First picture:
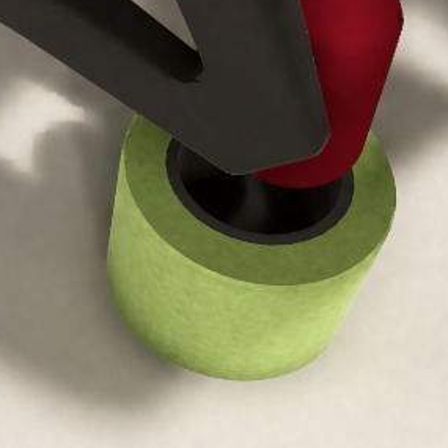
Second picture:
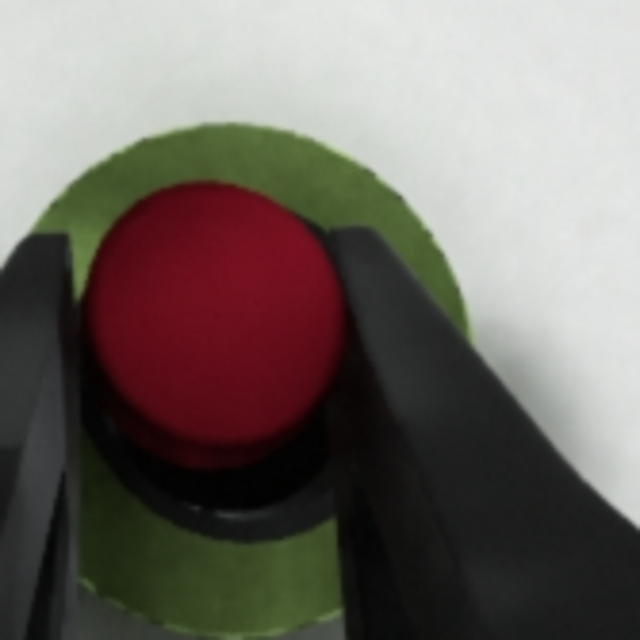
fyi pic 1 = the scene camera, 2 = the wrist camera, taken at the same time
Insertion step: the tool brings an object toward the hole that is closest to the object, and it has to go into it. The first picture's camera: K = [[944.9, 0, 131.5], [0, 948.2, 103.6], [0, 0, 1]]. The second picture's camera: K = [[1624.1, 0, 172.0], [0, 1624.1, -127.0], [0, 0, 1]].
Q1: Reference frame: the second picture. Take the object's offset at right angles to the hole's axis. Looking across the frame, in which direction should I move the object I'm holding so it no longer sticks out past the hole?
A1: To the right.

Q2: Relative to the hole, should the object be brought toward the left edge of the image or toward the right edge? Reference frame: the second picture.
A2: It should be brought toward the right edge.

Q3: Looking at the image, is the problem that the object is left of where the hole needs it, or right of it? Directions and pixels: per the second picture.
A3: It's left of it.

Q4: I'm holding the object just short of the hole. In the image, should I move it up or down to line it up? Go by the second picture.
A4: down

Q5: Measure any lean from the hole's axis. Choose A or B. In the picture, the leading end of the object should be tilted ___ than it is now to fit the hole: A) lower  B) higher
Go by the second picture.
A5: A

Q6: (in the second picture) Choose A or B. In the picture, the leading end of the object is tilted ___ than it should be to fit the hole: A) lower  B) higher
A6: B

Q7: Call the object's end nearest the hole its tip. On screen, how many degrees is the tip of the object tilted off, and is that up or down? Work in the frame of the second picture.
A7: 2°, up

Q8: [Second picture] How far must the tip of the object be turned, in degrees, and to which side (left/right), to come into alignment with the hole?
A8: 3 degrees, right
